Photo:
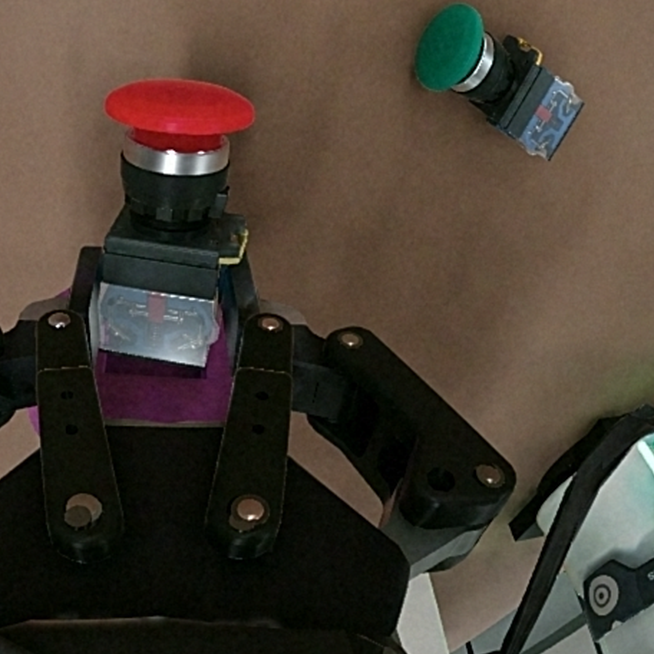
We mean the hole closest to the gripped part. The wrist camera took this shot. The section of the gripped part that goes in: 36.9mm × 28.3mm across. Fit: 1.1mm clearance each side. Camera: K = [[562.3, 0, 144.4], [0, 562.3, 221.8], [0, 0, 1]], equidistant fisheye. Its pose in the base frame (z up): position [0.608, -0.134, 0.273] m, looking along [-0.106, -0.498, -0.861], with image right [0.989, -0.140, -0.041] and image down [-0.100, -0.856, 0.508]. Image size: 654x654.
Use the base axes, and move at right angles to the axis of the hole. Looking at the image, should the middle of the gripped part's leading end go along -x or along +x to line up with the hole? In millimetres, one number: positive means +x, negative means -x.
0

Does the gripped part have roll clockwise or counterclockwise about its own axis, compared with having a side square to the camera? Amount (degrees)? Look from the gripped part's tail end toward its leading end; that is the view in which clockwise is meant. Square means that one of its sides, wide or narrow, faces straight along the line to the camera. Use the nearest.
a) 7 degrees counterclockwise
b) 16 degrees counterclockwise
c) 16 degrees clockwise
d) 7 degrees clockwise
d

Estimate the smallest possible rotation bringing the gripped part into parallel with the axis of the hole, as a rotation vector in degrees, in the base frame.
[4, -1, 0]

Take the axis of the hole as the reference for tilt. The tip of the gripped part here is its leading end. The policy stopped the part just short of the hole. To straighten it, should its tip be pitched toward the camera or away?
Its tip should be pitched away from the camera.

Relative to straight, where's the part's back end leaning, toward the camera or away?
It's leaning away from the camera.

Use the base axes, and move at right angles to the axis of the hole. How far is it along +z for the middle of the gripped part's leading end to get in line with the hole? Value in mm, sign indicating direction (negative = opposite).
-26

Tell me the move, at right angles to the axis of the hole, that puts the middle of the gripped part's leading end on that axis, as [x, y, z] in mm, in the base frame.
[0.3, -0.1, -26.5]

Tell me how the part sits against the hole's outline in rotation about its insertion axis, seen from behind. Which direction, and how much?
Clockwise, 10 degrees

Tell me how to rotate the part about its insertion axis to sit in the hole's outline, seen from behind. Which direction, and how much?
Counterclockwise, 10 degrees

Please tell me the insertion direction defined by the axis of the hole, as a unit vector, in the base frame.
[-0.20, -0.98, 0.00]

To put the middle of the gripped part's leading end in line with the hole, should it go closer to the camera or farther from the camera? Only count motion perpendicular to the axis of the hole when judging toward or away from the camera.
Farther

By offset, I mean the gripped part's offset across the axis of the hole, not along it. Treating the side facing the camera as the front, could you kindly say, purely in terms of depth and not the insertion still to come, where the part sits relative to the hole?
In front of it

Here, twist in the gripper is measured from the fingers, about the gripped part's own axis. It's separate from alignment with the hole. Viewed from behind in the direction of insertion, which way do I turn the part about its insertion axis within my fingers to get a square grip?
Anticlockwise

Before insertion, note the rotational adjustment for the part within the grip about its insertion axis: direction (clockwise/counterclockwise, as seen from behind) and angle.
Counterclockwise, 10°
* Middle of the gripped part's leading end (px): (159, 337)
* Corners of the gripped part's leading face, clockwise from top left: (121, 304), (213, 320), (203, 373), (99, 355)
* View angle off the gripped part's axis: 52 degrees
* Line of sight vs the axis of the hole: 47 degrees
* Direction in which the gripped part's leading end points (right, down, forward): [-0.06, 0.89, 0.44]

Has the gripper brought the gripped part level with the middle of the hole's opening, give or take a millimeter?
No
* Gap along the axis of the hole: 30 mm
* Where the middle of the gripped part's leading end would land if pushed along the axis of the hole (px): (152, 398)
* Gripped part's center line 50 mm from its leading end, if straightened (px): (173, 199)
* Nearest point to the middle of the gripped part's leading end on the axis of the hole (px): (161, 287)
